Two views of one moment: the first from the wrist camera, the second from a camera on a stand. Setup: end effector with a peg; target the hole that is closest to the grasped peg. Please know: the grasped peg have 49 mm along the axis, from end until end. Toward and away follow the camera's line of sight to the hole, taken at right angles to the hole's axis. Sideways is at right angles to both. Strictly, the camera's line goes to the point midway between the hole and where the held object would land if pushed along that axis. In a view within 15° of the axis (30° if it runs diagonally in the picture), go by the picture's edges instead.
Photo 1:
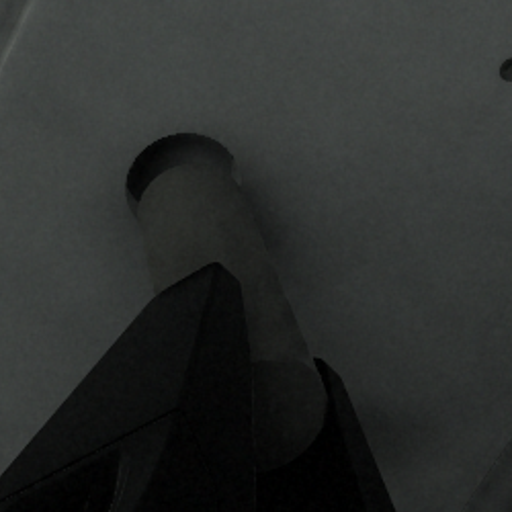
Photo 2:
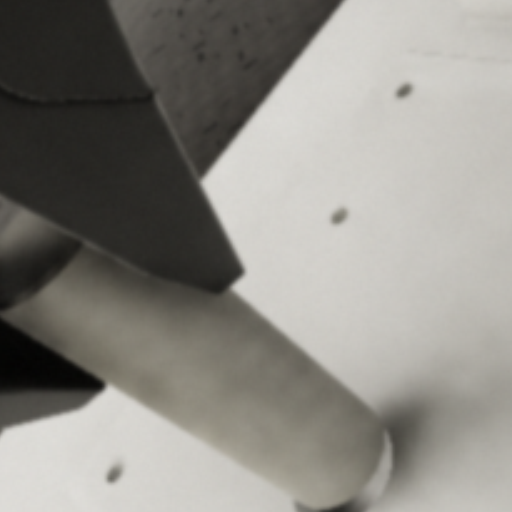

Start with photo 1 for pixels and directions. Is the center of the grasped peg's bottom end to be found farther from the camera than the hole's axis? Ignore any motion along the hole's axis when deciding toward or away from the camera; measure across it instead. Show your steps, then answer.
Photo 1: leading end at (191, 210), hole at (183, 186)
Photo 2: leading end at (337, 455), hole at (340, 470)
Let g be the gap along the axis, d the offset away from photo 1's camera, and s the offset to the right in photo 1
s ≈ 0.1 mm
In photo 1 it looks 3.8 mm out along the axis: 0.46 g + 0.89 d = 3.8
In photo 2 it looks 1.5 mm out along the axis: 0.69 g - 0.56 d + 0.46 s = 1.5
Solving: g = 3.9 mm, d = 2.2 mm
Answer: Yes

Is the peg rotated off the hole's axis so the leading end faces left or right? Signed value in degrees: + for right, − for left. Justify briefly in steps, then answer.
Leading end at (191, 210)
30 mm back along its center line: (227, 322)
If it were straight, that would be at (222, 322)
The difference has a component of 4.6 px right
At about 8.03 px/mm, that's 4.6 / 8.03 = 0.6 mm
Its rear end leans asin(0.6 / 30) = 1° that way, so its leading end points left
Answer: -1
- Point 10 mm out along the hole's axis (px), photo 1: (192, 217)
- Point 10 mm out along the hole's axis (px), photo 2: (297, 441)
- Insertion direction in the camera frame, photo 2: [0.49, 0.48, 0.73]
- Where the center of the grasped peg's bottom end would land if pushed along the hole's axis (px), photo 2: (353, 466)
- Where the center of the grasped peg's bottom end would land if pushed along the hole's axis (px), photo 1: (187, 198)

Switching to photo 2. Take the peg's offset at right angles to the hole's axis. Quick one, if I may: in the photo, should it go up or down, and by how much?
Down, 1.5 mm
